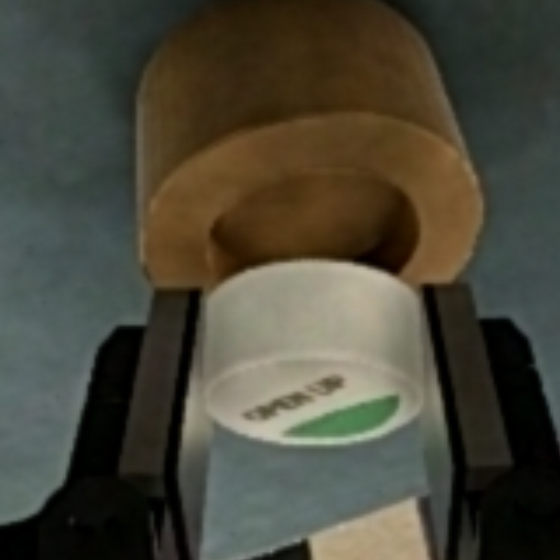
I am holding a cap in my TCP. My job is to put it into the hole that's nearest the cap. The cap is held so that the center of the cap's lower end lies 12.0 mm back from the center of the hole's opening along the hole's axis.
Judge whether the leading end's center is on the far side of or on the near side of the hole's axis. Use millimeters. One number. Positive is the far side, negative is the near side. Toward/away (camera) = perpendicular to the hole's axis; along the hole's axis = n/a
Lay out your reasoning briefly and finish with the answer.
Leading end at (313, 317), hole at (314, 245)
Gap along the axis ≈ 12.0 mm
Pushed straight in, it lands at (301, 254)
Its miss has a component of 6.5 px to the far side
Scale that way ≈ 4.39 px/mm
Offset = 6.5 / 4.39 = 1.5 mm
Answer: 1.5

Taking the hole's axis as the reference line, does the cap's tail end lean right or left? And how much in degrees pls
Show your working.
Leading end at (313, 317)
10 mm back along its center line: (313, 380)
If it were straight, that would be at (323, 373)
The difference has a component of 11.3 px left
At about 7.35 px/mm, that's 11.3 / 7.35 = 1.5 mm
Its tail end leans asin(1.5 / 10) = 9° that way, so its leading end points right
Answer: left, 9°

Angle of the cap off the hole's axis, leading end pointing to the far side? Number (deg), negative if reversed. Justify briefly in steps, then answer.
If it were straight, the cap would be seen about 53° from end-on
It's seen about 61° from end-on
Its tail end leans 61 - 53 = 8° to the far side, so its leading end points to the near side
Answer: -8

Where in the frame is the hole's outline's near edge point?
(301, 169)

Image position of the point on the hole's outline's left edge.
(208, 264)

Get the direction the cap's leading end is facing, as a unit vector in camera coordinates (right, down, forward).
[-0.02, -0.73, 0.68]
